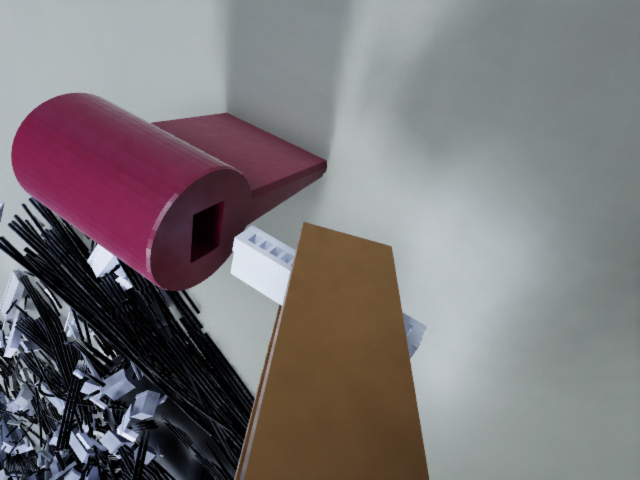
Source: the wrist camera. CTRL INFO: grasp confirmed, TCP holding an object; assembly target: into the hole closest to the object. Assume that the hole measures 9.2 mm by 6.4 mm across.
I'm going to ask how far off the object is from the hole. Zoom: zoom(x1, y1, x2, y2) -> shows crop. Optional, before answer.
zoom(140, 170, 290, 320)
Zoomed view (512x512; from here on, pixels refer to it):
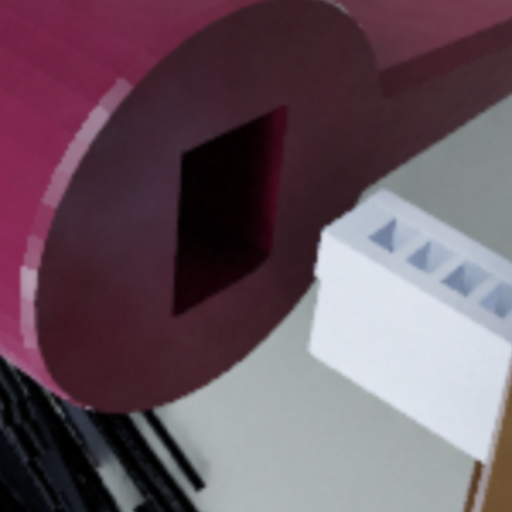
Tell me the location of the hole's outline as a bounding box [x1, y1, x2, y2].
[171, 103, 288, 319]
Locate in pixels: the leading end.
[341, 268]
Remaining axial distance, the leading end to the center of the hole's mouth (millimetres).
4 mm
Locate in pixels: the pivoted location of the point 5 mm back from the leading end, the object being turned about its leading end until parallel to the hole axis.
[423, 318]
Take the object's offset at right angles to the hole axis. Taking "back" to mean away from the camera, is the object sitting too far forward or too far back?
too far back
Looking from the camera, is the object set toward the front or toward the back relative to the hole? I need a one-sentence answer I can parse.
It is set toward the back.
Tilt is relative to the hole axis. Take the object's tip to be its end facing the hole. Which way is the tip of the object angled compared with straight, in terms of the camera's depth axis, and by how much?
Toward the camera, 3°
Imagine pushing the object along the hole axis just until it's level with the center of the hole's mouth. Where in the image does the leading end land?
[282, 231]
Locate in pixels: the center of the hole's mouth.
[230, 211]
